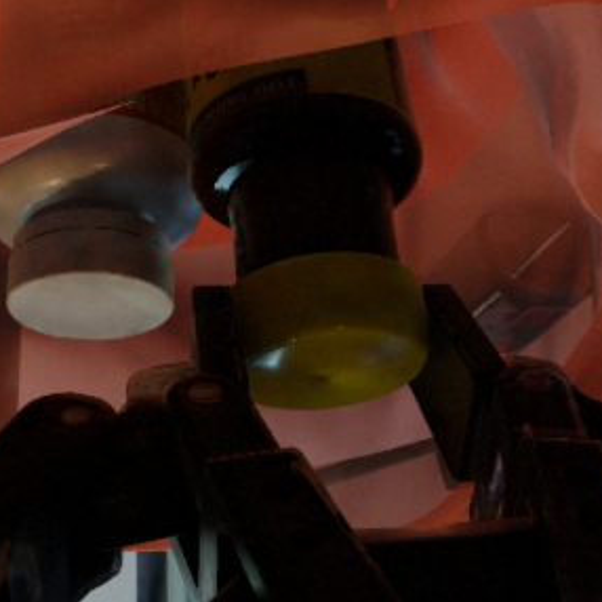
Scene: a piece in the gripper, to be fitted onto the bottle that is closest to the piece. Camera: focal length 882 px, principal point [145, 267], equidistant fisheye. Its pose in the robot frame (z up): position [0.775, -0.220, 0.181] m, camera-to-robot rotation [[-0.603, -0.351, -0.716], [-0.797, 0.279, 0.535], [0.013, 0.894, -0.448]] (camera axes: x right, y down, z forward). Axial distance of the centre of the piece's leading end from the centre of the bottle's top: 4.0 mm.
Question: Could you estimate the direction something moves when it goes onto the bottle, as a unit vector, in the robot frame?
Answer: [0.00, 0.00, -1.00]
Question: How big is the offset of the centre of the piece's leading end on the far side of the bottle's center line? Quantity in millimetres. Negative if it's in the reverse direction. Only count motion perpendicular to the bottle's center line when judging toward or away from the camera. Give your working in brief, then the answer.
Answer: Leading end at [320, 305], bottle at [320, 286]
Gap along the axis ≈ 4.0 mm
Pushed straight on, it lands at [318, 286]
Its miss has a component of 0.2 px nearer to the camera
Scale that way ≈ 2.13 px/mm
Offset = 0.2 / 2.13 = 0.1 mm
Answer: -0.1
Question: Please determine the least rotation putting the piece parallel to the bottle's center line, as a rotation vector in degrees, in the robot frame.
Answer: [-3, -3, 0]
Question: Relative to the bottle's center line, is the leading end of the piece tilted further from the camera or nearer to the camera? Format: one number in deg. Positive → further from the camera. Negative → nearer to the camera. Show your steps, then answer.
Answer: Leading end at [320, 305]
10 mm back along its center line: [326, 352]
If it were straight, that would be at [324, 353]
The difference has a component of 1.2 px nearer to the camera
At about 1.84 px/mm, that's 1.2 / 1.84 = 0.7 mm
Its tail end leans asin(0.7 / 10) = 4° that way, so its leading end points further from the camera
Answer: 4
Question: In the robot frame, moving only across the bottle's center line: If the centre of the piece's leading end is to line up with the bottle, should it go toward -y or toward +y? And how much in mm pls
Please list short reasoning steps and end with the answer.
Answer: Move to the right ≈ 0.4 mm, along [-0.41, -0.91, 0.00]
Move further from the camera ≈ 0.1 mm, along [-0.91, 0.41, 0.00]
y: 0.4 × -0.91 + 0.1 × 0.41 = -0.3 mm
Answer: 0.3 mm -y
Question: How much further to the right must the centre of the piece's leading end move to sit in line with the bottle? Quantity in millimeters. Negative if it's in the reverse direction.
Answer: 0.4
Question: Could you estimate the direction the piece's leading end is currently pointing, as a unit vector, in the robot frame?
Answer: [-0.05, 0.05, -1.00]
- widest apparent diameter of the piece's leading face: 205 px
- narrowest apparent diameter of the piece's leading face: 95 px
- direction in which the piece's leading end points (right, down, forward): [-0.02, -0.86, 0.51]
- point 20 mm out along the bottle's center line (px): [329, 383]
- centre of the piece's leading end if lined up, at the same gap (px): [322, 305]
